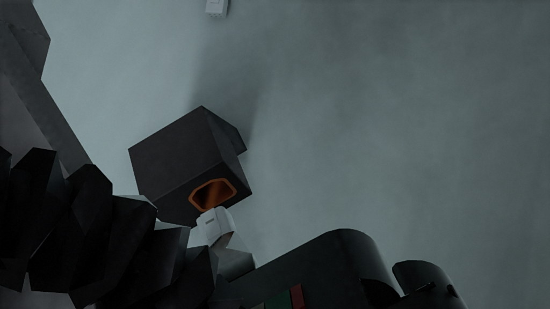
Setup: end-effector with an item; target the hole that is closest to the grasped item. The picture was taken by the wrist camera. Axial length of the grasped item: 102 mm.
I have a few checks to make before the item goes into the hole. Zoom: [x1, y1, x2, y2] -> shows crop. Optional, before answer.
[160, 150, 260, 250]
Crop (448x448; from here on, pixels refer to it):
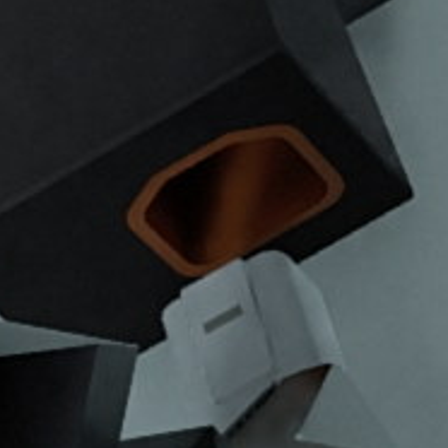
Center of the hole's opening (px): [236, 202]
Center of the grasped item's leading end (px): [241, 305]
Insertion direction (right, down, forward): [-0.33, -0.69, 0.64]
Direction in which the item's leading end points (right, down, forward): [-0.30, -0.67, 0.68]
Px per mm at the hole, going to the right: 14.2
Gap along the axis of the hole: 7 mm
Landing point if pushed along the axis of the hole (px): [214, 225]

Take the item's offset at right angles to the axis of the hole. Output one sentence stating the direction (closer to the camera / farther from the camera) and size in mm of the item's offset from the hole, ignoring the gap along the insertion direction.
The item is 2 mm farther from the camera.

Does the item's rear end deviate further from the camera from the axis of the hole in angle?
No

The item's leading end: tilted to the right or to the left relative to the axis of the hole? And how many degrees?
Right, 1°
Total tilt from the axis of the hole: 3°
